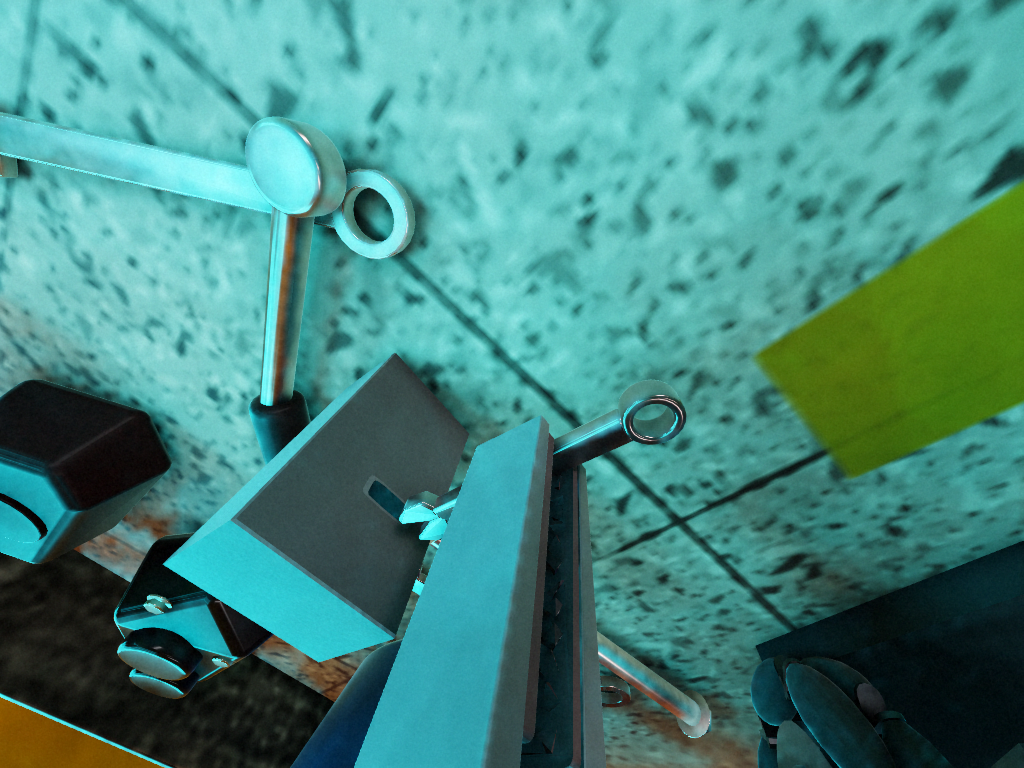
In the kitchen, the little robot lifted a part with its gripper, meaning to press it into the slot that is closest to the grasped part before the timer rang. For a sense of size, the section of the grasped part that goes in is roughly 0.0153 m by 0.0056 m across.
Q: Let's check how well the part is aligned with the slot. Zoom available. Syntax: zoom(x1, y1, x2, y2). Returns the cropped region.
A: zoom(310, 440, 510, 640)
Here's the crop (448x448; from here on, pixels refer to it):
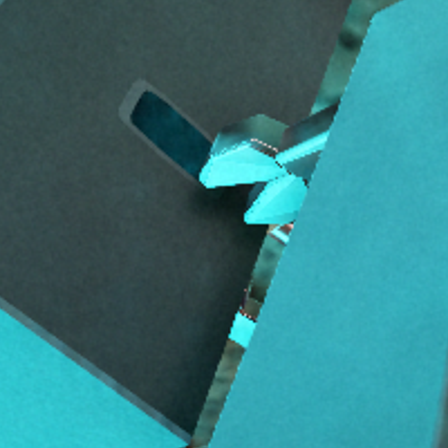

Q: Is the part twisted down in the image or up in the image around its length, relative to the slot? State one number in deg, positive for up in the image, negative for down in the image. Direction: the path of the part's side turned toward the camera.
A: -1

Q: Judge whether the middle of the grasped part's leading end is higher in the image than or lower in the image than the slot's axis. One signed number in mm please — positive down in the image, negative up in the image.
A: 8.9

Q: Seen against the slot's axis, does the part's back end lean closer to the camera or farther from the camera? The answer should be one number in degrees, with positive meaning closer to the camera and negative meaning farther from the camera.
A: 0

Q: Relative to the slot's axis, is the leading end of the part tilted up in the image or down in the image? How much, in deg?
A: 0°

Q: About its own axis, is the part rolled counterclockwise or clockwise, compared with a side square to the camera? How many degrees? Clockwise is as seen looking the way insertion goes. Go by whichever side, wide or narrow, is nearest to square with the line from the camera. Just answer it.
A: counterclockwise, 36°

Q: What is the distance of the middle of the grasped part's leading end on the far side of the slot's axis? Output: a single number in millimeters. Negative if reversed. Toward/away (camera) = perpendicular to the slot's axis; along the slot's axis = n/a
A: -4.3

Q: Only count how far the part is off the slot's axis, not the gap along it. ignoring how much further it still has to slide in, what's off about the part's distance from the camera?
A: it's too close
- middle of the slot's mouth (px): [179, 138]
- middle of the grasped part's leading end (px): [228, 189]
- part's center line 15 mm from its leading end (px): [313, 149]
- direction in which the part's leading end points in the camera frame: [-0.80, 0.47, 0.37]
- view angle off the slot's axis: 44°
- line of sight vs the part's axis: 46°
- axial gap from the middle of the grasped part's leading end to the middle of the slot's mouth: 9.1 mm
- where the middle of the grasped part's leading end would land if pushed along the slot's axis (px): [181, 211]
